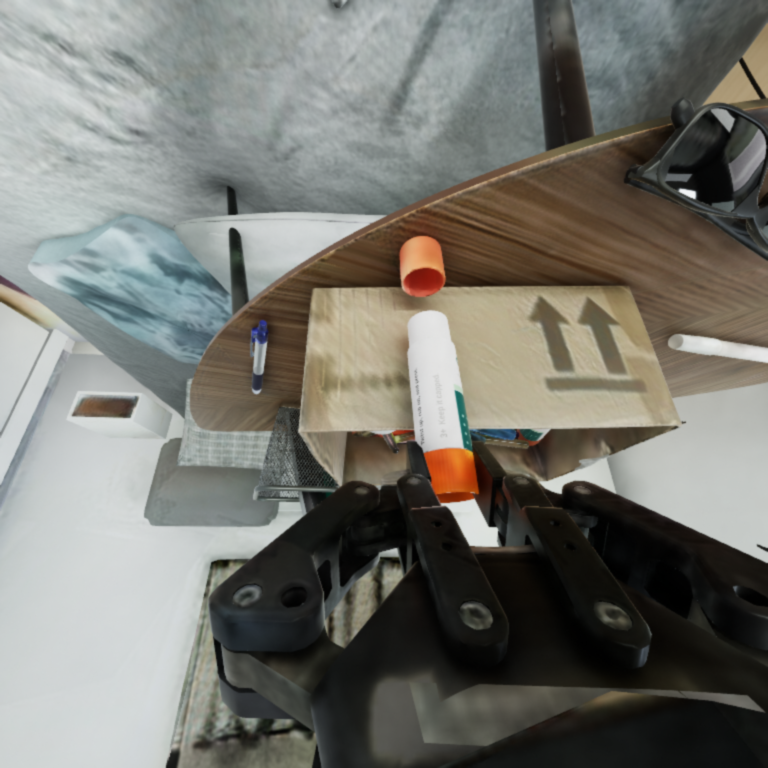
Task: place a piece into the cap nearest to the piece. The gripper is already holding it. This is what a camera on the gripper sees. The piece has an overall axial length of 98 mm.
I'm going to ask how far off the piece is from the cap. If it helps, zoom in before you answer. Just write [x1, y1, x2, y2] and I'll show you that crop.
[250, 250, 540, 540]
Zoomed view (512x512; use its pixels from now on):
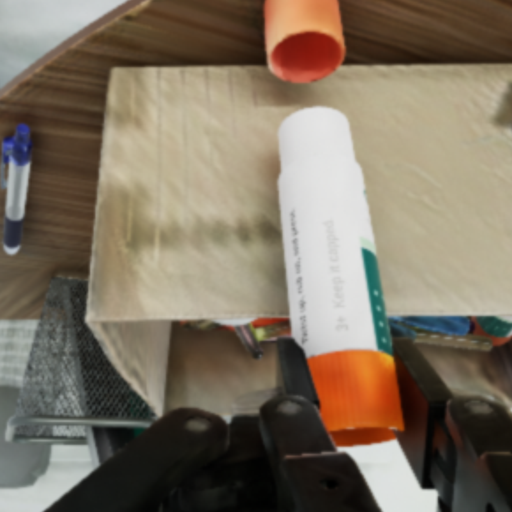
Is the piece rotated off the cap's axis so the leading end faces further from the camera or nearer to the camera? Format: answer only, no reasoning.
further
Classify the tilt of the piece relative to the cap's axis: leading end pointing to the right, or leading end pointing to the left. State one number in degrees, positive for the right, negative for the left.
-1
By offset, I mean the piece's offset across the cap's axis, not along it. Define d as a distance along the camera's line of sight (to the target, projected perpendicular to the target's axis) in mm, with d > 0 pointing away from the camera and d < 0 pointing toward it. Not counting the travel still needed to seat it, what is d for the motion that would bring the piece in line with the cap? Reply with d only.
-7
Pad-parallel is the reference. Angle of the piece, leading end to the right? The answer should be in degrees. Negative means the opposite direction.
-2
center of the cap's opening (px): (305, 57)
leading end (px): (313, 130)
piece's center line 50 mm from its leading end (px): (331, 265)
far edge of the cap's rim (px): (308, 80)
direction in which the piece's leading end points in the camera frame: [-0.04, -0.87, 0.49]
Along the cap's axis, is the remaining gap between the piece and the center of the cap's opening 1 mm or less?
no
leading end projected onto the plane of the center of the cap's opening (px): (307, 72)
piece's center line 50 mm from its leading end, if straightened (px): (327, 270)
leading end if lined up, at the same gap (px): (311, 117)
